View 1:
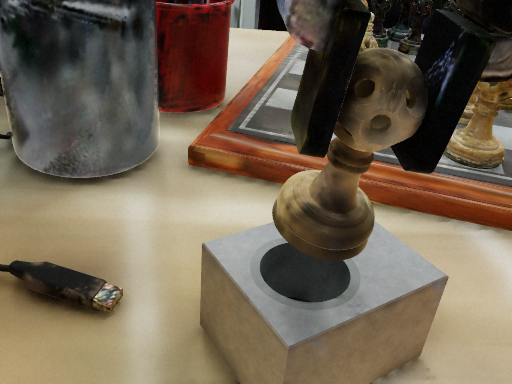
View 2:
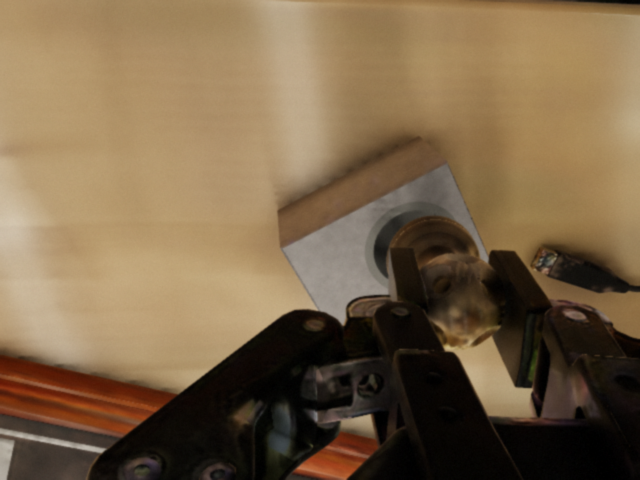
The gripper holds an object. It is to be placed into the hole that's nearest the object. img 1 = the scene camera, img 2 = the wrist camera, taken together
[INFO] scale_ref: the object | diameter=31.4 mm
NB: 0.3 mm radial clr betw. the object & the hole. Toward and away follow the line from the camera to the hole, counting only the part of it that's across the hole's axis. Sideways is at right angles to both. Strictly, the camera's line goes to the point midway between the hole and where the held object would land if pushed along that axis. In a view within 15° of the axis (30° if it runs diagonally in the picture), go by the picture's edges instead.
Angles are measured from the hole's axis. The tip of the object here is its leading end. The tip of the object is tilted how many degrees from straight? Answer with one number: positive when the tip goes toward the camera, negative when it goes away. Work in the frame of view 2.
-13.3°

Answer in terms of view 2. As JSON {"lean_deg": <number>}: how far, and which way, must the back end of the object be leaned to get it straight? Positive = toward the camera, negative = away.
{"lean_deg": -13.3}

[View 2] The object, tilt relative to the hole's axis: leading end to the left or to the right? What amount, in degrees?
0.6° right

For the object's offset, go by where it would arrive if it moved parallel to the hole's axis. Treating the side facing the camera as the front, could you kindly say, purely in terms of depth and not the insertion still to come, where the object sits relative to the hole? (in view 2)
In front of it
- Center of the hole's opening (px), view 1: (305, 269)
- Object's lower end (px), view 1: (320, 222)
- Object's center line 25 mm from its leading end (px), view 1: (347, 161)
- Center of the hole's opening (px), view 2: (413, 248)
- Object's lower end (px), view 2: (431, 260)
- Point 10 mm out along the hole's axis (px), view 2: (420, 259)
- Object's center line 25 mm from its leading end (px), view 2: (443, 280)
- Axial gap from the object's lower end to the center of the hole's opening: 25.5 mm
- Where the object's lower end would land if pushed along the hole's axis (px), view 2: (413, 232)
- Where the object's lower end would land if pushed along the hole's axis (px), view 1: (309, 283)
